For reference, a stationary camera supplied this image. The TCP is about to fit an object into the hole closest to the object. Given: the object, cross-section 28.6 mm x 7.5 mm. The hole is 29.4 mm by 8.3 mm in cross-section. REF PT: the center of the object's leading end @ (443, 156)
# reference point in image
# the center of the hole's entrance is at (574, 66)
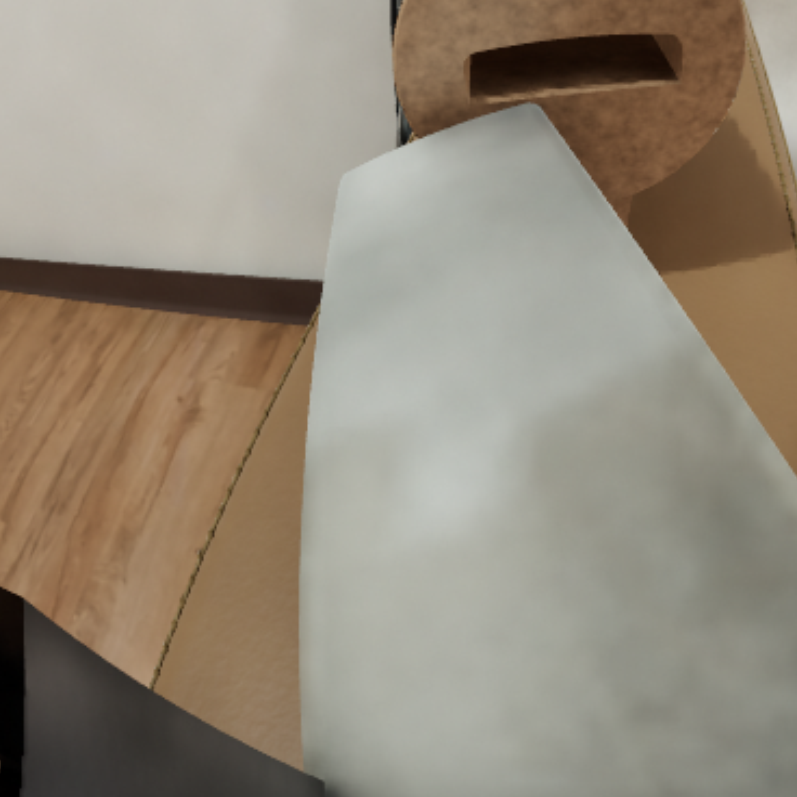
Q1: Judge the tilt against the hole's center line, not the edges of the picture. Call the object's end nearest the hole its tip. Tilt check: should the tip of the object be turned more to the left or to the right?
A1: right

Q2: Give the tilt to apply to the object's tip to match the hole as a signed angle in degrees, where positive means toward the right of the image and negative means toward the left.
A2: +8°

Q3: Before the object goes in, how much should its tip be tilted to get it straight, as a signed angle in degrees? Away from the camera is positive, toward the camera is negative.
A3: -11°
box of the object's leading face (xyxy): [341, 102, 550, 217]
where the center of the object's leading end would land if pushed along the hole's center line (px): (445, 134)

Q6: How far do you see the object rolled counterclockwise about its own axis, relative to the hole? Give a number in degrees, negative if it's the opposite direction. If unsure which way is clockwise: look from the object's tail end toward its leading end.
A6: 10

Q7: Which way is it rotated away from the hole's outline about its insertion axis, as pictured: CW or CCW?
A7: CCW

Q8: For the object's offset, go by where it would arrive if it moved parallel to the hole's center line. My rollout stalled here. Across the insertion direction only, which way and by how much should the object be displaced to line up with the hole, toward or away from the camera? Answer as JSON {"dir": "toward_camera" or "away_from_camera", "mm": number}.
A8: {"dir": "toward_camera", "mm": 8.7}

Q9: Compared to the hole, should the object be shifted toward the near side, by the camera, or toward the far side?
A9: Toward the near side, 8.7 mm.
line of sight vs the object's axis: 21 deg

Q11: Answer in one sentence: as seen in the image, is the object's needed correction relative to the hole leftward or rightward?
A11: Its needed correction is rightward.
